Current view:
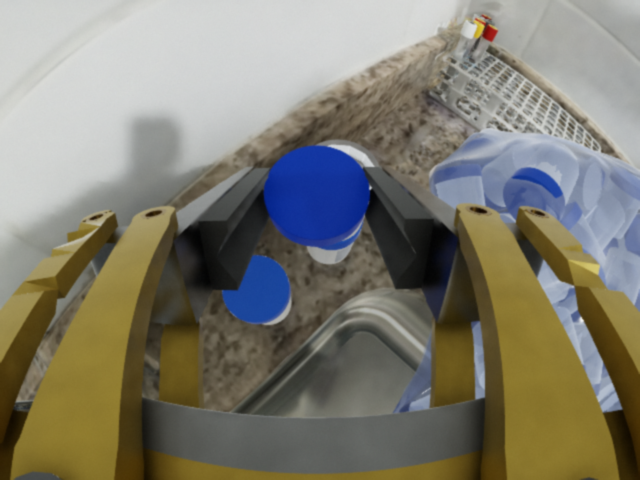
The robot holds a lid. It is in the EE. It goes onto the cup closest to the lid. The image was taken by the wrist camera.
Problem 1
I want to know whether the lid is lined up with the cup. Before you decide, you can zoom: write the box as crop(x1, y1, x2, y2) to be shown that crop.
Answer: crop(140, 60, 410, 330)
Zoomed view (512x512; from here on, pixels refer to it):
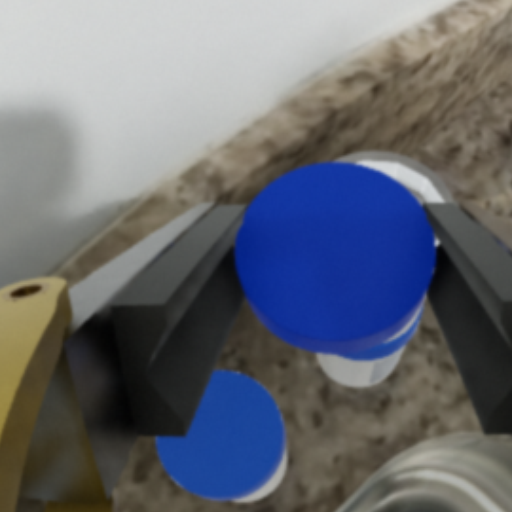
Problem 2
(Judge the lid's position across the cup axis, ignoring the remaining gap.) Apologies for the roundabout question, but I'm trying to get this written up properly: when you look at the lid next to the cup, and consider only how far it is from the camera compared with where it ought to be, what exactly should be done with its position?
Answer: Move it farther from the camera
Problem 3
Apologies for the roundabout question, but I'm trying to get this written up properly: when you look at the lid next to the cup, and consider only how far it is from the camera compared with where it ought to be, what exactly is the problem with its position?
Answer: It's too close to the camera
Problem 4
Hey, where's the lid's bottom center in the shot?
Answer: x=335, y=262
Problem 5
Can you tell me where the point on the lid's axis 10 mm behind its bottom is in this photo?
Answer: x=335, y=243
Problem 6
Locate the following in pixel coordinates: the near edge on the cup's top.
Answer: x=375, y=272
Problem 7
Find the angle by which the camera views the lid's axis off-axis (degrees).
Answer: 25°
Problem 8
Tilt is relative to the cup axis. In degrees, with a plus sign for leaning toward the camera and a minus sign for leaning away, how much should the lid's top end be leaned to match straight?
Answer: -5°
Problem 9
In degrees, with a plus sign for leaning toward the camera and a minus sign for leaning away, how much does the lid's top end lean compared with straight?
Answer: +5°
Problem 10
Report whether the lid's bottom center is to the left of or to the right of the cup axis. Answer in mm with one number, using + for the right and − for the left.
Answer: -10
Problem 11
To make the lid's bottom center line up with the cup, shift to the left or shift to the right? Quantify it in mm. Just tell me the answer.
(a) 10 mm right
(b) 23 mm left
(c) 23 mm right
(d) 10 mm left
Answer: a
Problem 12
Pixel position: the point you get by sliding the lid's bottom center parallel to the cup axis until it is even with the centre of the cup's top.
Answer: x=335, y=287
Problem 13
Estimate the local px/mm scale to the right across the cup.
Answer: 3.5
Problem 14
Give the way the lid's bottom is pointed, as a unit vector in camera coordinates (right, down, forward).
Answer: [-0.01, 0.29, 0.96]
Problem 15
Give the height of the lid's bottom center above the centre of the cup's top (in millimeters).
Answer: 13 mm
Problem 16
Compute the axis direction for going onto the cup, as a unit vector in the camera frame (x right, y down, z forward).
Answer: [-0.01, 0.37, 0.93]
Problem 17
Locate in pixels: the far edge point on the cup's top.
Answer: x=382, y=160
